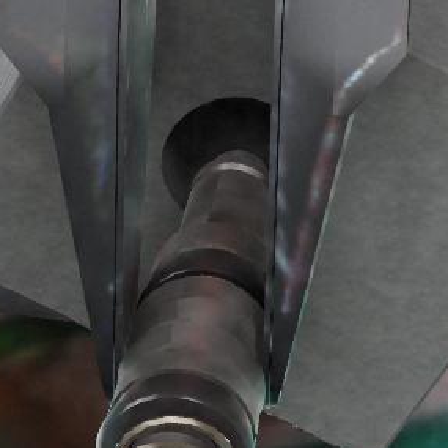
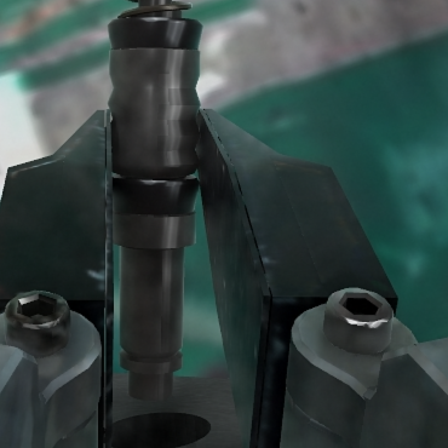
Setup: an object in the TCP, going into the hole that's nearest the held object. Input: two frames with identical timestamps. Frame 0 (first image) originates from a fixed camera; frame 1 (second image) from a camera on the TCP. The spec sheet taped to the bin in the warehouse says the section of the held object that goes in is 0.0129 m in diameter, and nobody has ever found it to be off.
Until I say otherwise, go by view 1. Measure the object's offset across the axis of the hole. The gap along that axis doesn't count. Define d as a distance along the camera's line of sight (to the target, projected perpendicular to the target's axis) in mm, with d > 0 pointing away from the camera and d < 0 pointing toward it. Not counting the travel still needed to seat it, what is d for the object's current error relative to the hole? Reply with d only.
-1.7

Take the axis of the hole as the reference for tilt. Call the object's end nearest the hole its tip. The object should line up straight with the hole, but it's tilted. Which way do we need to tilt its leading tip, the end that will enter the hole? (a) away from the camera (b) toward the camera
b

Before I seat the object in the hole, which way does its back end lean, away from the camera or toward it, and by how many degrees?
Toward the camera, by 2.7 degrees.

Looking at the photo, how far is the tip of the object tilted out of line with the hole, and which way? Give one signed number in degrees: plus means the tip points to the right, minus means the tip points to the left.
6.4°

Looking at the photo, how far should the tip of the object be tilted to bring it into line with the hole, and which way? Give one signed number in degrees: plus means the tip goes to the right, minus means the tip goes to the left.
-6.4°

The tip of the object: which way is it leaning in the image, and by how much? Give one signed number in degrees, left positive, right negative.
-6.4°
